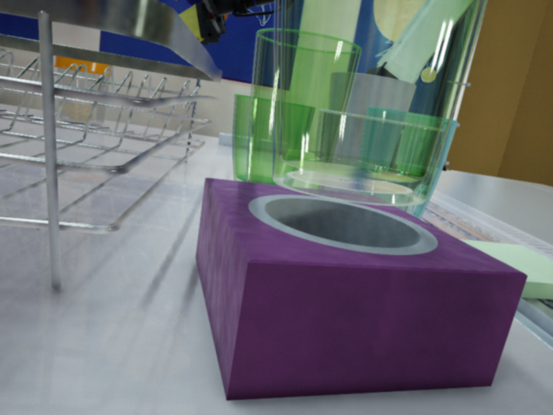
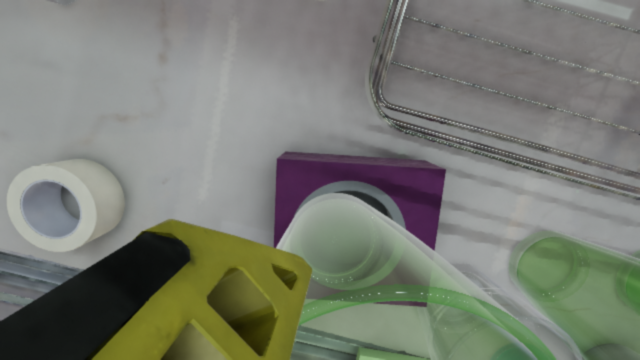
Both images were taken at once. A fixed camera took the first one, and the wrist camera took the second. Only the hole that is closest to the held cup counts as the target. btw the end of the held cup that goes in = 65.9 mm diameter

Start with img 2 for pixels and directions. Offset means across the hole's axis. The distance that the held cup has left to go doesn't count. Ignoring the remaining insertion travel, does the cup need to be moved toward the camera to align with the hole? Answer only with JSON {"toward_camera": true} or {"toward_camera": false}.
{"toward_camera": false}
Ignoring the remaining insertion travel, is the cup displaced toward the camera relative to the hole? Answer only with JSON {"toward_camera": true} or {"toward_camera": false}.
{"toward_camera": true}
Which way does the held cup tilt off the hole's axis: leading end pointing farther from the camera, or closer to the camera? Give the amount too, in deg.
Farther, 1°
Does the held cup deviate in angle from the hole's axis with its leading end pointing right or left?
Left
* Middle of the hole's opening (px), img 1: (340, 219)
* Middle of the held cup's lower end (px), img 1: (346, 190)
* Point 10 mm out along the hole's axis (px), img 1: (345, 196)
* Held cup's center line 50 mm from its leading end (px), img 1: (367, 59)
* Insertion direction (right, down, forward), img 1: [-0.16, 0.96, 0.24]
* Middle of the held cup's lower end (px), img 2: (335, 237)
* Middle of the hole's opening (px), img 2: (347, 237)
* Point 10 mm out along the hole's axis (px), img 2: (348, 242)
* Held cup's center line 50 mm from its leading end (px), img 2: (343, 273)
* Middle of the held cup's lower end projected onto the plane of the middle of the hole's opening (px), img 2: (334, 229)
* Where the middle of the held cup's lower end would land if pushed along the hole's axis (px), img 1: (339, 225)
